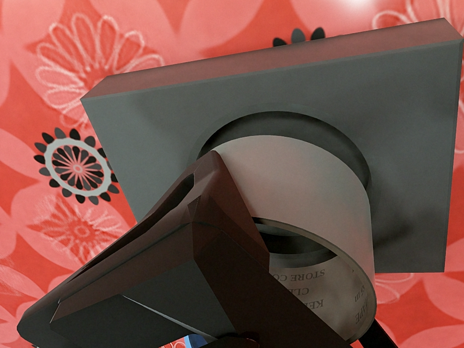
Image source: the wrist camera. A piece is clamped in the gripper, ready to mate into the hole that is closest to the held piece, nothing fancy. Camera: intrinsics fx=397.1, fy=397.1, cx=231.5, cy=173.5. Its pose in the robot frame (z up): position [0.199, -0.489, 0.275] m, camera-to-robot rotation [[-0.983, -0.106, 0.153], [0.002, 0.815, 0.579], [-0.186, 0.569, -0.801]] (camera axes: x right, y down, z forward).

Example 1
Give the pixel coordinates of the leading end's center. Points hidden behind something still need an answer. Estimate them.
[273, 212]

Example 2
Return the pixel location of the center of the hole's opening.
[279, 191]

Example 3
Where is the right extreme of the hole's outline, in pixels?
[369, 205]

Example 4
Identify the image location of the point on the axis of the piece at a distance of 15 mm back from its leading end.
[268, 237]

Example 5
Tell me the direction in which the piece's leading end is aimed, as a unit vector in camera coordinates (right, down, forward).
[0.21, -0.62, 0.76]

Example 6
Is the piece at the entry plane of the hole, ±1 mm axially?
No

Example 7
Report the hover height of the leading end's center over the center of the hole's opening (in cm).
1.78

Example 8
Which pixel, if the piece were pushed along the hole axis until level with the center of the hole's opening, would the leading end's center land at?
[277, 188]

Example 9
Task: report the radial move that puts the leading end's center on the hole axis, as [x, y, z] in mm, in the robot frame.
[-1.0, 1.4, 0.0]

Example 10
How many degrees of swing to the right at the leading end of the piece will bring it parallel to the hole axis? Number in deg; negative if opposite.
-1.4

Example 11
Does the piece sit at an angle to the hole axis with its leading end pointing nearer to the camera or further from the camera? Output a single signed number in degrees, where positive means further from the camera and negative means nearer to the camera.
-3.8

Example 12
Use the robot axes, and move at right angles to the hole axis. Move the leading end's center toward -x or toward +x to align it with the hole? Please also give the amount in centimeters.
0.10 cm -x

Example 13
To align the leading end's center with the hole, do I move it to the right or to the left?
Right

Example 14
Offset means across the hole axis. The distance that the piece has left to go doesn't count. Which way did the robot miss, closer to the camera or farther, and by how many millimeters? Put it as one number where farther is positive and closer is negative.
-1.4 mm

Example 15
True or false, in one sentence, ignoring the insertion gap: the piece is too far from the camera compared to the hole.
False, it is not too far from the camera.

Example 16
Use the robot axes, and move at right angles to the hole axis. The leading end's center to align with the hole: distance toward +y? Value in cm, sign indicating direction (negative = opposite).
0.14

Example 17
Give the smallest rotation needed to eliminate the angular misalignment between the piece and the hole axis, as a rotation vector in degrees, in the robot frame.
[4, -2, 0]

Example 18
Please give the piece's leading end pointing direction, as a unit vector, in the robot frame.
[-0.03, -0.06, -1.00]
